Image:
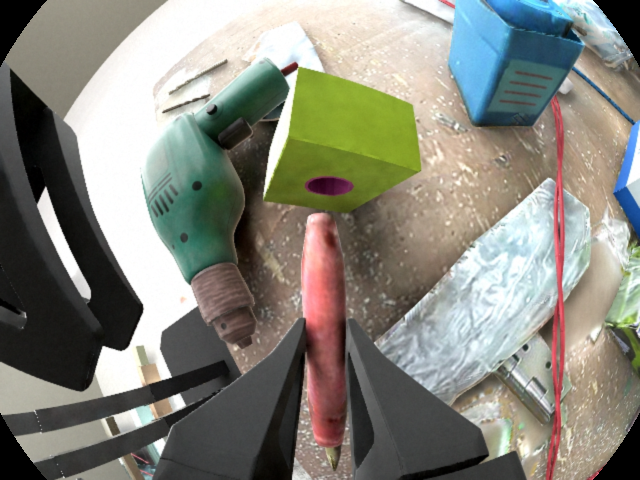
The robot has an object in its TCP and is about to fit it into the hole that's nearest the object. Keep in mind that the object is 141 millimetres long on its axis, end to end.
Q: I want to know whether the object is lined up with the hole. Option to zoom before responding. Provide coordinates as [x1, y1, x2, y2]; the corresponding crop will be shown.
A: [200, 120, 460, 380]
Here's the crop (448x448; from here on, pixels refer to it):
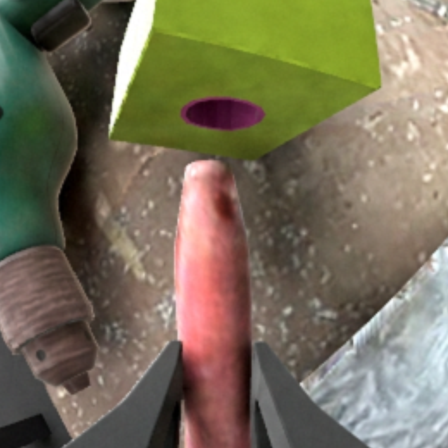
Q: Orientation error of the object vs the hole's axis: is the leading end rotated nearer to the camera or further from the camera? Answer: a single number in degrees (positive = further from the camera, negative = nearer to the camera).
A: 0.6
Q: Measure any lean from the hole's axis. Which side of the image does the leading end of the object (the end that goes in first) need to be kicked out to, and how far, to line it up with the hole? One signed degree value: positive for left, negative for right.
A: -4.6°
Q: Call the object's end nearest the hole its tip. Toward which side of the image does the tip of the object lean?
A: Left
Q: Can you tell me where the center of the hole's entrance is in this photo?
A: [221, 115]
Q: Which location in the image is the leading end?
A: [207, 167]
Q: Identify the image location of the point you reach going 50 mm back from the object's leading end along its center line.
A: [213, 352]
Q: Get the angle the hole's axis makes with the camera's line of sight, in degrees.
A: 67.8 degrees
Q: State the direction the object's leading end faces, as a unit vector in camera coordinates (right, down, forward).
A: [-0.03, -0.98, 0.18]
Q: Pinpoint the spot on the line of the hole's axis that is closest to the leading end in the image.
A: [219, 167]
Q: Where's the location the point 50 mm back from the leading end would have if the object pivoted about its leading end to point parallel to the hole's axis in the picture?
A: [197, 351]
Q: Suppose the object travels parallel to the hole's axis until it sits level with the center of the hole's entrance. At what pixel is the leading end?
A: [210, 114]
